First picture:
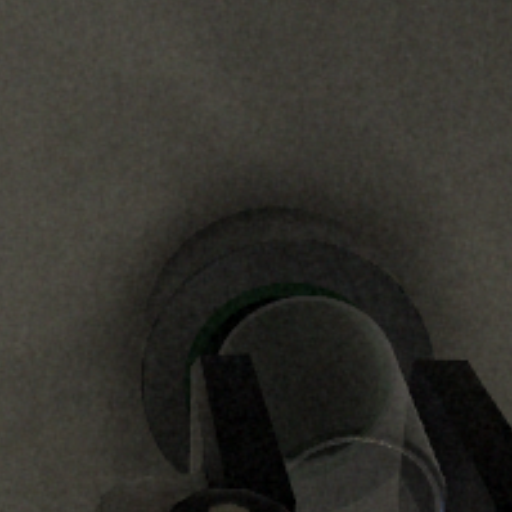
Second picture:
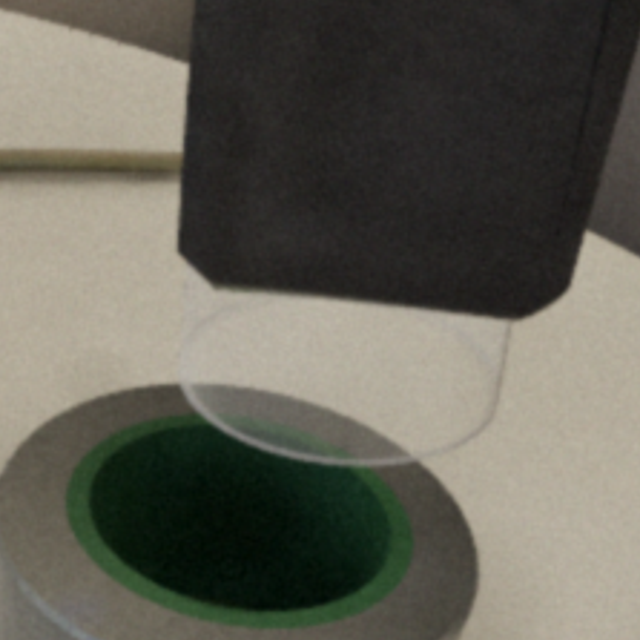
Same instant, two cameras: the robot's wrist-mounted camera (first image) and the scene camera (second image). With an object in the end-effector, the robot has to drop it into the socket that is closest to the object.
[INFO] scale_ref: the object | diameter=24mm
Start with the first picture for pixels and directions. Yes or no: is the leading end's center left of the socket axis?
No

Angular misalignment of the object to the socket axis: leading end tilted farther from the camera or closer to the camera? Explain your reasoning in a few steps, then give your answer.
Leading end at (304, 381)
30 mm back along its center line: (346, 498)
If it were straight, that would be at (332, 466)
The difference has a component of 35.9 px farther from the camera
At about 8.62 px/mm, that's 35.9 / 8.62 = 4.2 mm
Its tail end leans asin(4.2 / 30) = 8° that way, so its leading end points closer to the camera
So: Closer

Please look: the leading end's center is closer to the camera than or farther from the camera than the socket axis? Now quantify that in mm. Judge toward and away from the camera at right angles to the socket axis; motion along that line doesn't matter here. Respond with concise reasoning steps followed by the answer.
The first picture: leading end at (304, 381), socket at (287, 383)
The second picture: leading end at (339, 370), socket at (242, 507)
Let g be the gap along the axis, d the offset away from the first picture's camera, and s the offset to the right in the first picture
s ≈ 2.1 mm
In the first picture it looks 0.4 mm out along the axis: 0.32 g + 0.95 d - 0.02 s = 0.4
In the second picture it looks 11.6 mm out along the axis: 0.81 g - 0.24 d - 0.53 s = 11.6
Solving: g = 14.4 mm, d = -4.4 mm
So: Closer, 4.4 mm
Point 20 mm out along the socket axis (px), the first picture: (302, 431)
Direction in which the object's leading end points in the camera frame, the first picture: [-0.02, -0.34, 0.94]
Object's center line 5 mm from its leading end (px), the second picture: (347, 312)
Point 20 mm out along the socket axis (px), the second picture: (291, 289)
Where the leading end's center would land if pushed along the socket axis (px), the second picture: (300, 520)
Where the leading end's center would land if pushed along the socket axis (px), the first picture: (293, 350)

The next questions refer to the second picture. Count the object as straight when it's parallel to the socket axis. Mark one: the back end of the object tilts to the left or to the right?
left

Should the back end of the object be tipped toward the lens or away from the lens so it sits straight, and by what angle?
Away from the lens, 4°
